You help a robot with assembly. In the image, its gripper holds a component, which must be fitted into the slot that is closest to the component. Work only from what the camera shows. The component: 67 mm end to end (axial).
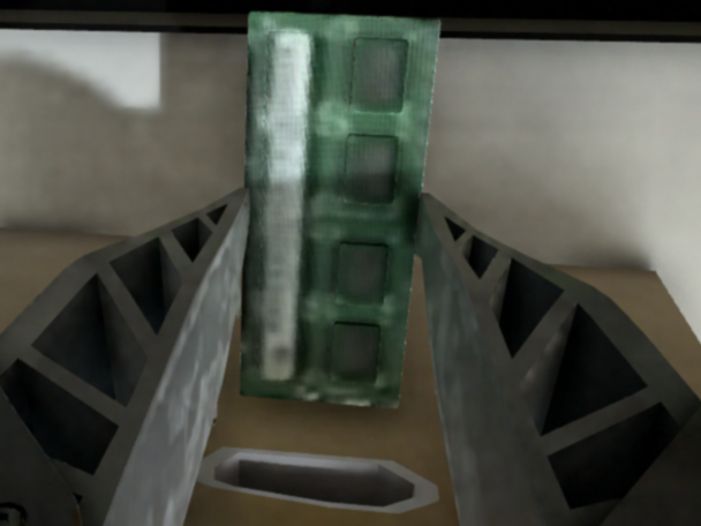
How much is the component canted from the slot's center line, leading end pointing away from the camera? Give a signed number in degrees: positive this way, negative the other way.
-9.2
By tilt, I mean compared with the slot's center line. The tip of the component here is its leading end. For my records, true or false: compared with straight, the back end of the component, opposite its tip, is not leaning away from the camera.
False
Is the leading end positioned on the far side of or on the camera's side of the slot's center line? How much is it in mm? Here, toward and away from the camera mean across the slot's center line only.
12.2 mm to the far side
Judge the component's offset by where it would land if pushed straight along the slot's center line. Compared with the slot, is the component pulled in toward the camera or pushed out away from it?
Pushed out
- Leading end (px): [318, 401]
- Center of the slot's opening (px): [313, 478]
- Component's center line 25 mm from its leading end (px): [326, 273]
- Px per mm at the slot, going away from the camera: 4.6
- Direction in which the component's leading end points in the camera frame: [-0.03, 0.93, 0.36]
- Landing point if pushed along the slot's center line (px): [316, 427]
